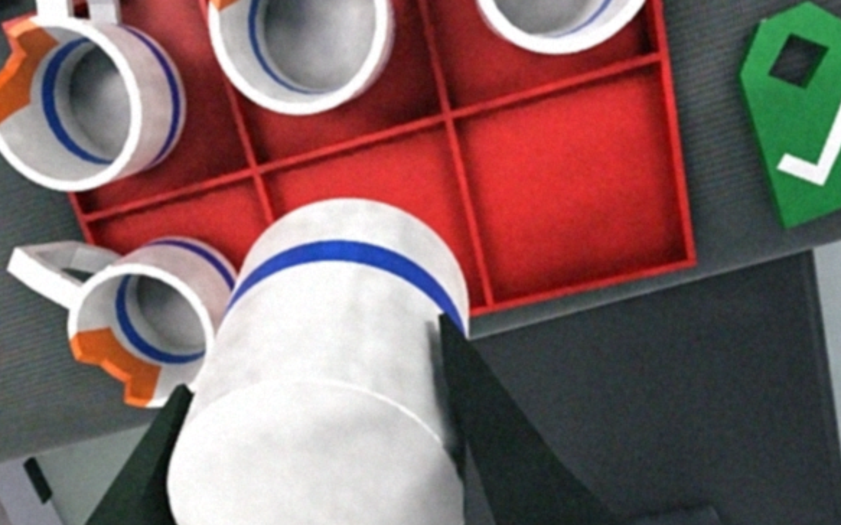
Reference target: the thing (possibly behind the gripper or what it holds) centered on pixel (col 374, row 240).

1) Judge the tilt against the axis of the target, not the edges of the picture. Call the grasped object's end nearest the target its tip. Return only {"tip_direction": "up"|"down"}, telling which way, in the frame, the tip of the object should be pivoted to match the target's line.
{"tip_direction": "down"}

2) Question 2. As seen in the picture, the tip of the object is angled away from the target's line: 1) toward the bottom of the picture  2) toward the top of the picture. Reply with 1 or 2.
2

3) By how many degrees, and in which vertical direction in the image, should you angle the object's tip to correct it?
8° down

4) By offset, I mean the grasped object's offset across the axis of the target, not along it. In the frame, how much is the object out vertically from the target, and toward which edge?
13.9 mm, toward the top edge

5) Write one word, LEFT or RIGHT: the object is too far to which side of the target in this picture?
RIGHT
